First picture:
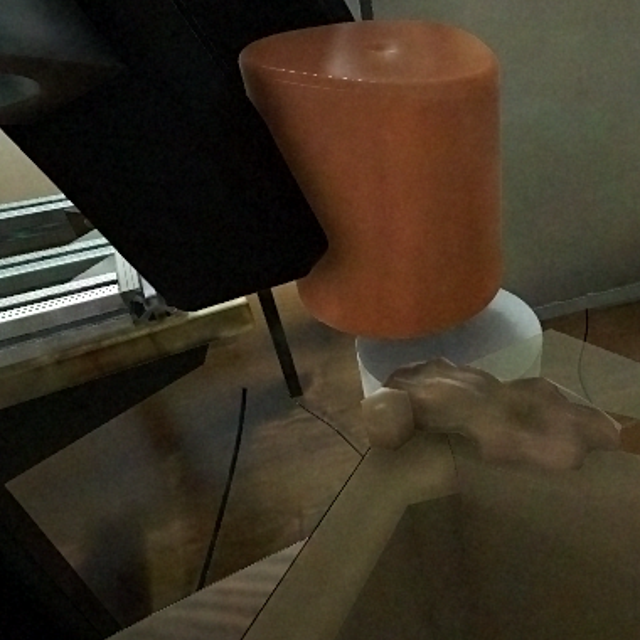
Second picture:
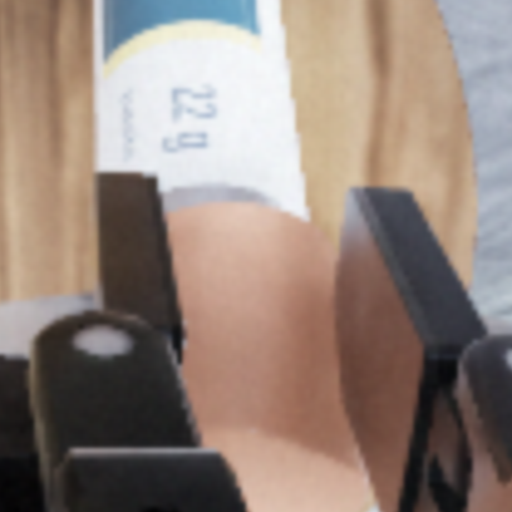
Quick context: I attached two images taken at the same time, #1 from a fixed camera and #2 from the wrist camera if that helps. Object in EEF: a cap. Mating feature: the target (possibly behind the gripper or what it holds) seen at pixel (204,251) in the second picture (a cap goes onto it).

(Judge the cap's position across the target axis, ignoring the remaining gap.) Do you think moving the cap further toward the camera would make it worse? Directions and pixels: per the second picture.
Yes
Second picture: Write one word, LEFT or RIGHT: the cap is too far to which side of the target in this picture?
RIGHT
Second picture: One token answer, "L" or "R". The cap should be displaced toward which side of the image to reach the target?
L
